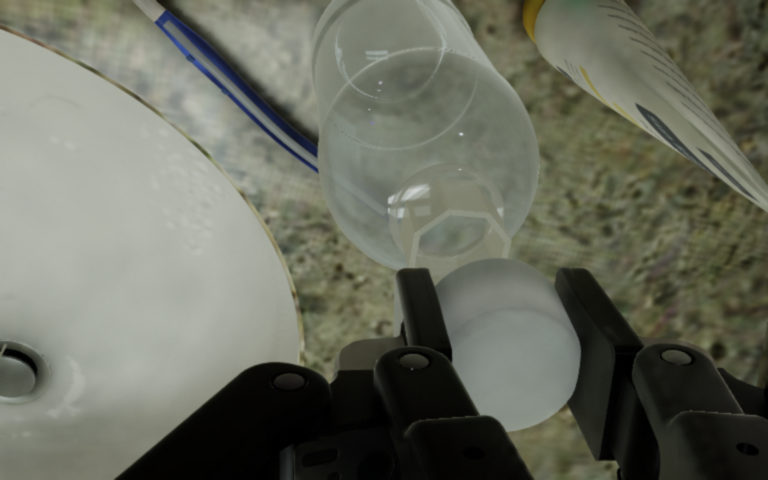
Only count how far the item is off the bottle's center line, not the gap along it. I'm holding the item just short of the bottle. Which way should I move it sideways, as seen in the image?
Left.
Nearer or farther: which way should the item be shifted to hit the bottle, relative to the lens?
Nearer
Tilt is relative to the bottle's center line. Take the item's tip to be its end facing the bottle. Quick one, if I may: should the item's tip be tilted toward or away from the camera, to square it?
Toward
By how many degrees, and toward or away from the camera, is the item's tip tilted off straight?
4 degrees, away from the camera.
